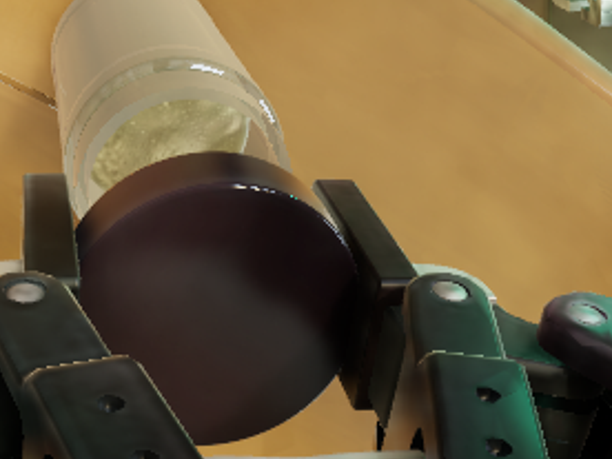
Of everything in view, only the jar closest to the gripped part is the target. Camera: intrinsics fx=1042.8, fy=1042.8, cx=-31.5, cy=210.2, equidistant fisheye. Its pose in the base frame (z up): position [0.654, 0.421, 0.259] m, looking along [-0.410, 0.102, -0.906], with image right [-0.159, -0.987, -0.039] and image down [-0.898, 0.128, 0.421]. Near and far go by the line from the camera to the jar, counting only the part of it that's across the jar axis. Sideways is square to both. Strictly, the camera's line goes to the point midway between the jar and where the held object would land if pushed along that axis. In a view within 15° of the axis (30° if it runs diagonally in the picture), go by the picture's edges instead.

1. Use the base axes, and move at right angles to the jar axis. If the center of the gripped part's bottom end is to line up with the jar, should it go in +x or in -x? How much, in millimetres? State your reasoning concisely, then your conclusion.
Move right ≈ 2.4 mm, along [0.23, -0.97, 0.00]
Move away from the camera ≈ -2.7 mm, along [-0.97, -0.23, 0.00]
x: 2.4 × 0.23 + -2.7 × -0.97 = 3.2 mm
Answer: +x, 3.2 mm
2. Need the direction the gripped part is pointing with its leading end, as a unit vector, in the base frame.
[0.00, 0.00, -1.00]
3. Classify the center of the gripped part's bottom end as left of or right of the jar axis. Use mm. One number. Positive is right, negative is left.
-2.4
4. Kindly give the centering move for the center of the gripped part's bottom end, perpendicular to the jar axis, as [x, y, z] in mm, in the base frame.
[3.2, -1.7, 0.0]
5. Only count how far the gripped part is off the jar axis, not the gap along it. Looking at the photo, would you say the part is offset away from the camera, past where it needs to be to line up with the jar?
Yes
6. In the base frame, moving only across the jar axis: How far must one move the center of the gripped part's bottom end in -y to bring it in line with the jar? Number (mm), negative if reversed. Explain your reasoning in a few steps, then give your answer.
Move right ≈ 2.4 mm, along [0.23, -0.97, 0.00]
Move away from the camera ≈ -2.7 mm, along [-0.97, -0.23, 0.00]
y: 2.4 × -0.97 + -2.7 × -0.23 = -1.7 mm
Answer: +1.7
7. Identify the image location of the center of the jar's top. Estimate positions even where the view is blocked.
(186, 192)
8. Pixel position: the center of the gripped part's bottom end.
(202, 285)
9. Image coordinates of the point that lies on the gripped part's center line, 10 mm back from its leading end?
(213, 319)
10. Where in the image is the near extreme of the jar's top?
(150, 93)
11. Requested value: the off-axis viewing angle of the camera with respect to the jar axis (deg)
26 degrees
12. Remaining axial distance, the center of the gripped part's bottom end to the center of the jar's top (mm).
27.1 mm
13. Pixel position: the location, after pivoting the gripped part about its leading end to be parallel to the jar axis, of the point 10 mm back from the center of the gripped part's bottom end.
(213, 318)
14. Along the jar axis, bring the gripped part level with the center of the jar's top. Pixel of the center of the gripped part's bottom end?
(177, 210)
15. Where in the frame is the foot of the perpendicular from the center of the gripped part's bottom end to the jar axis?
(212, 265)
